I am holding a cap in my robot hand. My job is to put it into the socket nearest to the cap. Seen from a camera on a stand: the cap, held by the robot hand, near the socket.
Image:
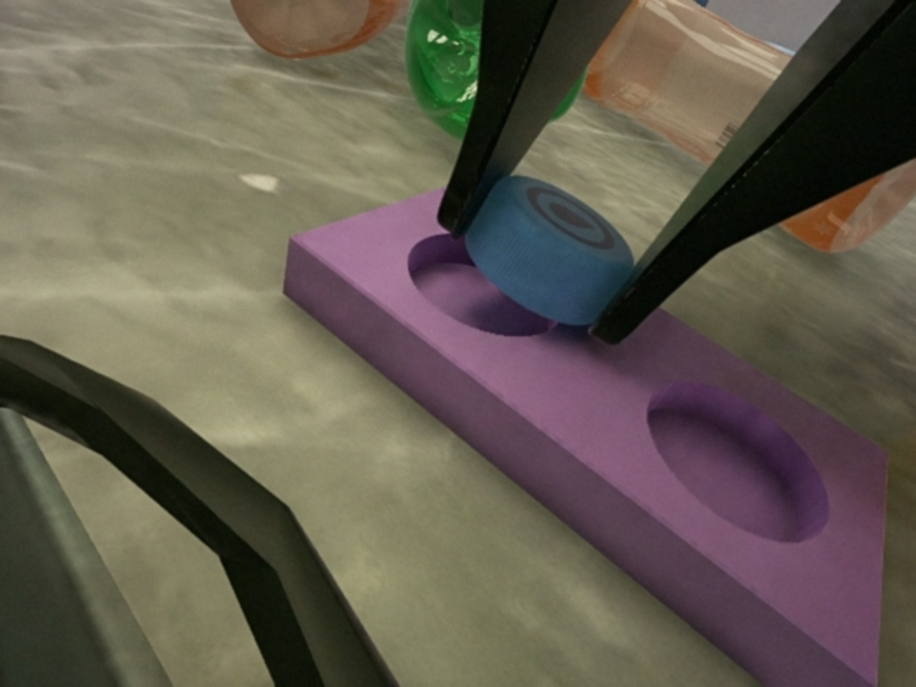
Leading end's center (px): x=534, y=271
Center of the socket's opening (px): x=487, y=280
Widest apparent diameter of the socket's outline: 165 px
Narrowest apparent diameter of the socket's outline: 88 px
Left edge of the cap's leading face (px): x=467, y=231
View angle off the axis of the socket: 58 degrees
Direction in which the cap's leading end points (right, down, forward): [-0.45, 0.70, 0.56]
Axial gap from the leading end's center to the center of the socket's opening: 4.1 mm
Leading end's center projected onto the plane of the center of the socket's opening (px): x=526, y=286
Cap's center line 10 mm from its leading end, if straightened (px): x=552, y=231
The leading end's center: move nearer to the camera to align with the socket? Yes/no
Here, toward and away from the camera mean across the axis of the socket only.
Yes
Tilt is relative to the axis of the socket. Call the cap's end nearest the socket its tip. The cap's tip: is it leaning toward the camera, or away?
toward
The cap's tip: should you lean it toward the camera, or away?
away
